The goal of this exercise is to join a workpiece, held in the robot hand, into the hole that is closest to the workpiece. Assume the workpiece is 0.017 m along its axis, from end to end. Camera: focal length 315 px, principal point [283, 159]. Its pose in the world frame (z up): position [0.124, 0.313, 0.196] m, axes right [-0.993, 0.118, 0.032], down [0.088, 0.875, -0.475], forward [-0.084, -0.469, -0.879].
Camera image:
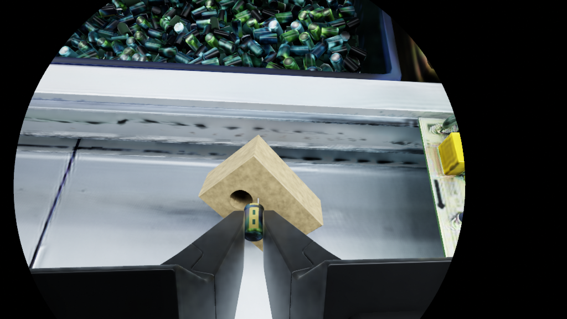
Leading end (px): [254, 201]
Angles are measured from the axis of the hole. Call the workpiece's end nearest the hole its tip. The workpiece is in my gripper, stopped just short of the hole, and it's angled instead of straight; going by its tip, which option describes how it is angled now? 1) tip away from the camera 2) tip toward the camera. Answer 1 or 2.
2
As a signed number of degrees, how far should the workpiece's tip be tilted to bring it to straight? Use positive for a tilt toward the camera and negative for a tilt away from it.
-10°
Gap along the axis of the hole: 0 mm
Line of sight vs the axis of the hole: 38°
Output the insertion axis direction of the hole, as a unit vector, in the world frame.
[-0.14, -0.84, -0.53]
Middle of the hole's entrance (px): [241, 199]
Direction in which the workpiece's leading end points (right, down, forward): [-0.06, -0.66, 0.75]
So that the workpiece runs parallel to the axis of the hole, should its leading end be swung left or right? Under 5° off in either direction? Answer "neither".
Right
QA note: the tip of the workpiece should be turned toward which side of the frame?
Right
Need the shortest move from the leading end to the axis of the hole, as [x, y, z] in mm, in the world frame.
[5.6, -0.9, 0.0]
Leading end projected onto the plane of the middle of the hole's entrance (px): [254, 200]
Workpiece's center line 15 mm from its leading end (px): [253, 230]
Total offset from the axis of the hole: 6 mm
